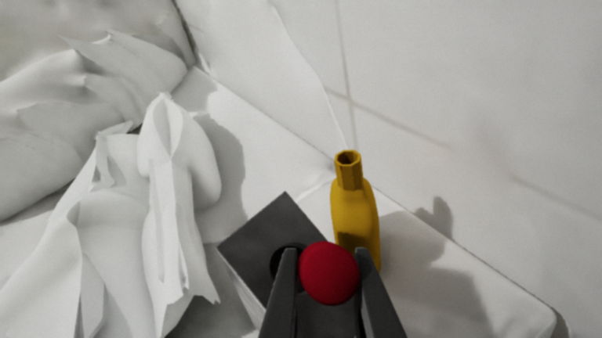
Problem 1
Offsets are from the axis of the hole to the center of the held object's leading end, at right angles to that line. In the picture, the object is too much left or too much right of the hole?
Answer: Too much right
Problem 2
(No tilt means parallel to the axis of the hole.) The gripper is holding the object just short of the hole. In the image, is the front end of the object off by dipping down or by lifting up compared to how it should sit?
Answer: up
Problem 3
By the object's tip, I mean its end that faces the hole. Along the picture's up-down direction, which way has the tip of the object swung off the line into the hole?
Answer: Upward
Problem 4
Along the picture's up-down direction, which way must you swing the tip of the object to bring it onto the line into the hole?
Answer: Downward
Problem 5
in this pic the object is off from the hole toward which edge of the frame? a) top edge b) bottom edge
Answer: b
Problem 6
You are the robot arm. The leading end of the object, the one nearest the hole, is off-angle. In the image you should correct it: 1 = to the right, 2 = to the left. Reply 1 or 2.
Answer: 2
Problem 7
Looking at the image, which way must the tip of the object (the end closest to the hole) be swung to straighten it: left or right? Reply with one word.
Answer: left
